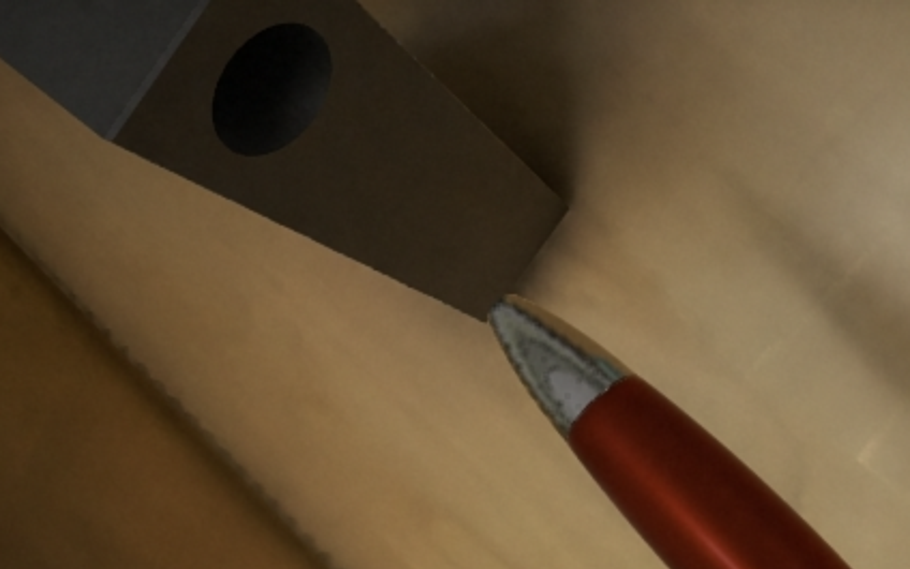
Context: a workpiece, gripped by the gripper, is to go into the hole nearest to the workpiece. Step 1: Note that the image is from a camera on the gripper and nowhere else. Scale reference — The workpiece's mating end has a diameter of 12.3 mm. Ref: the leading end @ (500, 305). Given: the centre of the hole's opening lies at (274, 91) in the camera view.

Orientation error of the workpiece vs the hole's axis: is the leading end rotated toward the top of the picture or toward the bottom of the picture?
up
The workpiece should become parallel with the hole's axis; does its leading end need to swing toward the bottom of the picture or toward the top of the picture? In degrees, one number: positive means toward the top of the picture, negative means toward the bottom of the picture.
-8
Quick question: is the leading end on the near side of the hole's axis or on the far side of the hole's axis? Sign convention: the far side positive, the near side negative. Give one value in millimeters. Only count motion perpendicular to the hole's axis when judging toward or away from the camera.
0.2
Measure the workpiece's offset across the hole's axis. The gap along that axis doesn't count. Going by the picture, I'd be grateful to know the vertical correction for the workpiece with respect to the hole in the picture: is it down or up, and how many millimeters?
Up, 3.3 mm
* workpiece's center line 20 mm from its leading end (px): (636, 445)
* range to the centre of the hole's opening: 13.1 cm
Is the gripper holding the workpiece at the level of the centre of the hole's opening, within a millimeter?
no
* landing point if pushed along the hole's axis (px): (256, 117)
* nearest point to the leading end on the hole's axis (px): (519, 279)
